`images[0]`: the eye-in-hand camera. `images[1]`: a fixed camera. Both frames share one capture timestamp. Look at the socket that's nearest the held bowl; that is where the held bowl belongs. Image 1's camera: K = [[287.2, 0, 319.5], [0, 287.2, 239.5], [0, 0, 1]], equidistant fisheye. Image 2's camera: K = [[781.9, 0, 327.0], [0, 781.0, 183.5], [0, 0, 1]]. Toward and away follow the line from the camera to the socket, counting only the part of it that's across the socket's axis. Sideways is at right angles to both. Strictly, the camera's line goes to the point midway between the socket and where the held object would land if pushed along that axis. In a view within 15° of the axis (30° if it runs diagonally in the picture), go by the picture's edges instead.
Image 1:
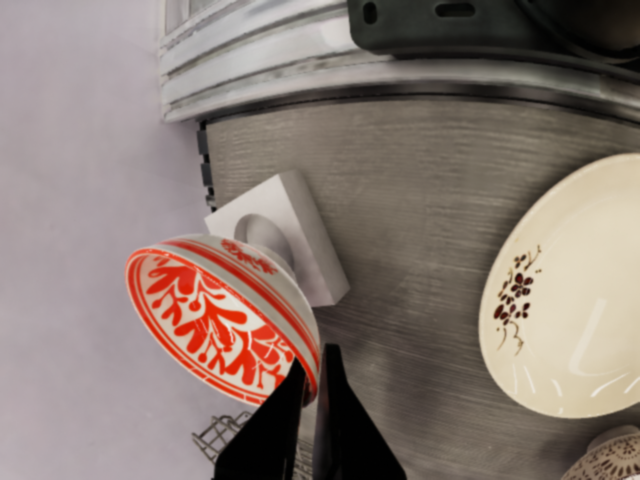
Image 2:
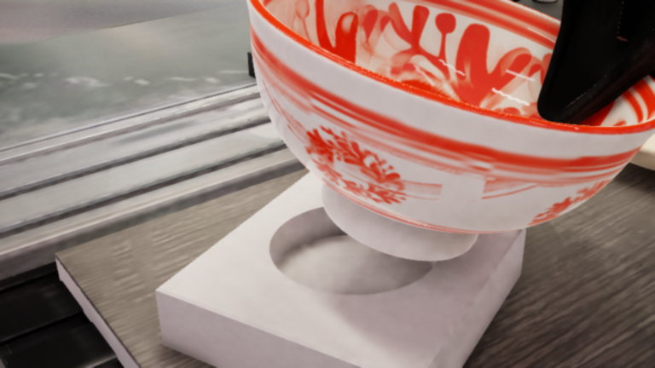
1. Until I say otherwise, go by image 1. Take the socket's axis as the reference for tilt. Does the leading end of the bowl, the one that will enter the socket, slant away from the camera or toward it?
away
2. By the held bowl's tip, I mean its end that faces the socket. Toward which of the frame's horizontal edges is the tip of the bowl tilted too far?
Toward the top edge
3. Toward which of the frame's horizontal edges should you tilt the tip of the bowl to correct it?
Toward the bottom edge
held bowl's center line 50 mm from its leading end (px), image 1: [217, 333]
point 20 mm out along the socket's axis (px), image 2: [354, 189]
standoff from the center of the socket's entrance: 11.3 mm
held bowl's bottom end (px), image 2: [397, 216]
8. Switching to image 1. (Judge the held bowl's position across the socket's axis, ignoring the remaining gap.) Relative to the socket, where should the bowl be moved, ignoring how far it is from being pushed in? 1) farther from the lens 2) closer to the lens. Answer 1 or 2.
1
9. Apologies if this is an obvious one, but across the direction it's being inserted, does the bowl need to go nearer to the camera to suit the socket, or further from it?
further
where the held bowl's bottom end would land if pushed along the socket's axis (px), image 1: [274, 268]
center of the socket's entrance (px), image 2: [354, 245]
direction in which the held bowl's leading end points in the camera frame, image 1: [0.34, -0.51, 0.79]
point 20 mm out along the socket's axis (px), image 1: [239, 265]
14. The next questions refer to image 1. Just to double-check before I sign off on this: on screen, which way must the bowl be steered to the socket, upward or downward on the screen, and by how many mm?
Upward, 12.9 mm
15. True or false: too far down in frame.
True
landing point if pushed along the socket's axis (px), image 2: [396, 247]
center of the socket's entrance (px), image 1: [261, 252]
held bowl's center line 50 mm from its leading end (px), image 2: [447, 65]
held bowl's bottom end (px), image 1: [262, 275]
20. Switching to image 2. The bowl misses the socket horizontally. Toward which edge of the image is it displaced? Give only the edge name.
right
